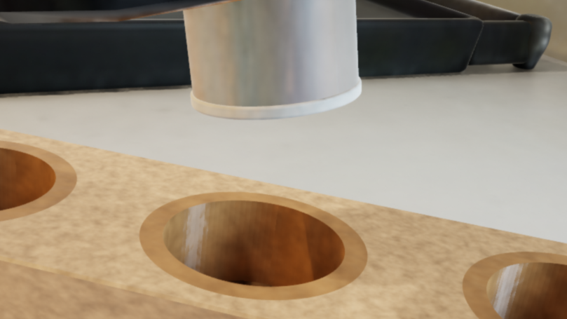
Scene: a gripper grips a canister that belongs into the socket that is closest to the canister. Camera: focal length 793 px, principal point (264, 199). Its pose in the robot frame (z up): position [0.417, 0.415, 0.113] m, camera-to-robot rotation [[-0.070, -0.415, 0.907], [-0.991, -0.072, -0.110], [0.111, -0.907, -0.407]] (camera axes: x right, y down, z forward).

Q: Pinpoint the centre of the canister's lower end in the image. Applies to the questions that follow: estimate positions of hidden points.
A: (276, 96)
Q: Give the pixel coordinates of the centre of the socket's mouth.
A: (254, 239)
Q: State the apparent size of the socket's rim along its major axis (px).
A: 183
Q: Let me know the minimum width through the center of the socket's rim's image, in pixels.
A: 84
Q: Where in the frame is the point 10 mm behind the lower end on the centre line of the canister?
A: (272, 44)
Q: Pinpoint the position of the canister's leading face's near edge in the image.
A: (273, 120)
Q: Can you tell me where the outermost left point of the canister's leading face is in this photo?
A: (191, 102)
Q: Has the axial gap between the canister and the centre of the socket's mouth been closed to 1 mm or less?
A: no
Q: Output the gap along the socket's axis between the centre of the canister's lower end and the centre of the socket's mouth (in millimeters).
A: 32.2
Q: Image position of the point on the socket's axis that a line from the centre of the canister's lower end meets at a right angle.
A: (271, 92)
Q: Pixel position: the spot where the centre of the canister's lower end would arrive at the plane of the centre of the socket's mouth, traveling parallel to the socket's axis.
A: (258, 244)
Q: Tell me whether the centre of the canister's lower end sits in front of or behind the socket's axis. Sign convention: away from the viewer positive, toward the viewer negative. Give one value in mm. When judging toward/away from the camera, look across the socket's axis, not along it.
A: -2.1
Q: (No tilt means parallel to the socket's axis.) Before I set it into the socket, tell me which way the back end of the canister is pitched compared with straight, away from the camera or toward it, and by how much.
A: Away from the camera by 2°
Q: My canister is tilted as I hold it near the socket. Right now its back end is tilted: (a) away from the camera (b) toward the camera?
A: a
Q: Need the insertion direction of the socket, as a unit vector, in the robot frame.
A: [0.00, 0.00, -1.00]
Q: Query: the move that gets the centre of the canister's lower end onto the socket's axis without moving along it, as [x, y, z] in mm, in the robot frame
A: [2.2, 0.7, 0.0]
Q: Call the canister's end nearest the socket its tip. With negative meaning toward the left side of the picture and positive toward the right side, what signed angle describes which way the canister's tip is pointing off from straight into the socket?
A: +11°
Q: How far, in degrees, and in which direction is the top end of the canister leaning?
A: 11° to the left
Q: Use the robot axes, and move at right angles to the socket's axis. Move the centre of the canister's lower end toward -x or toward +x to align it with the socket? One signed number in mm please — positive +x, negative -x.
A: 2.2
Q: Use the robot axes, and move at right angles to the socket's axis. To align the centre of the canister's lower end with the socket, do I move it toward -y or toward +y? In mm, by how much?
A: 0.7 mm +y
